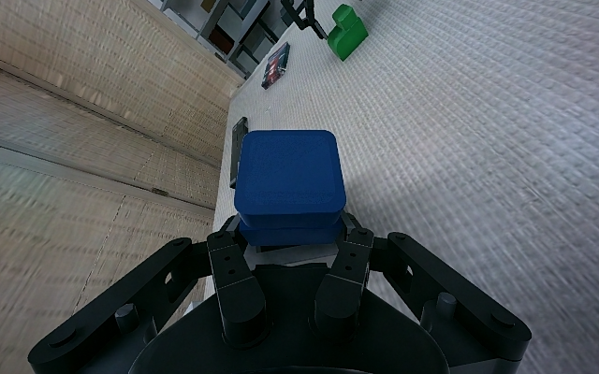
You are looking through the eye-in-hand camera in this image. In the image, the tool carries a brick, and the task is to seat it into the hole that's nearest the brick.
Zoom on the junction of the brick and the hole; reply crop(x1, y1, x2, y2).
crop(180, 120, 390, 330)
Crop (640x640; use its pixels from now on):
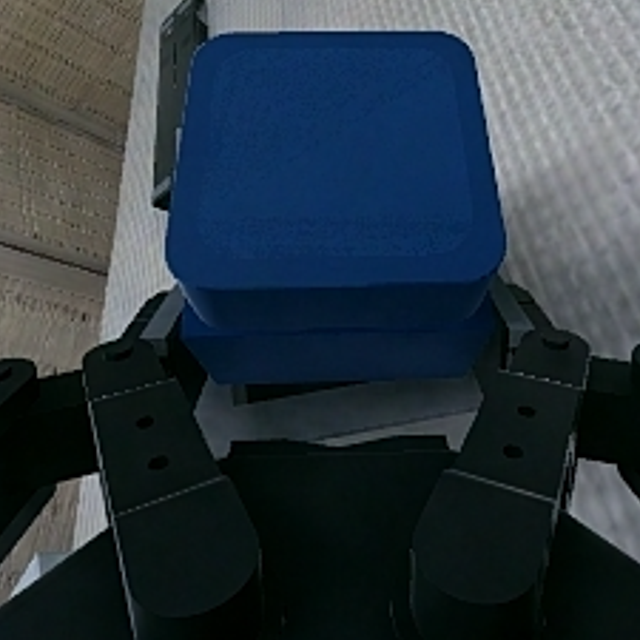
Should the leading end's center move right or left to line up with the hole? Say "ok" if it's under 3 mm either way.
ok
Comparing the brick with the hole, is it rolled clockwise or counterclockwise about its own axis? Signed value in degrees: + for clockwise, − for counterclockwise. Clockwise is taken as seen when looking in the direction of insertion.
+9
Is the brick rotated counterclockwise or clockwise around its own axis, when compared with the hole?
clockwise
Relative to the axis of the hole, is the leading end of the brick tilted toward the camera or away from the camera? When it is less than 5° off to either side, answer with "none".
away
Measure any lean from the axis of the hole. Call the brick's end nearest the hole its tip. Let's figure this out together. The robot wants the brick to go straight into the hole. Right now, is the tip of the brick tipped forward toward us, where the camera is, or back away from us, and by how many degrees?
Back away from us, 10 degrees.
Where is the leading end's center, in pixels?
(339, 267)
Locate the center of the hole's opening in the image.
(338, 280)
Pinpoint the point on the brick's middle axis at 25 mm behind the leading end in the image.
(338, 224)
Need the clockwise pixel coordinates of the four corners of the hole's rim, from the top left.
(221, 211), (418, 185), (478, 362), (232, 406)
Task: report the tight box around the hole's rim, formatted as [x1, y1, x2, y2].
[221, 185, 478, 406]
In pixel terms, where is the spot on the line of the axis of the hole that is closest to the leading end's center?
(338, 264)
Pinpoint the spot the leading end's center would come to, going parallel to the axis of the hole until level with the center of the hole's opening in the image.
(340, 282)
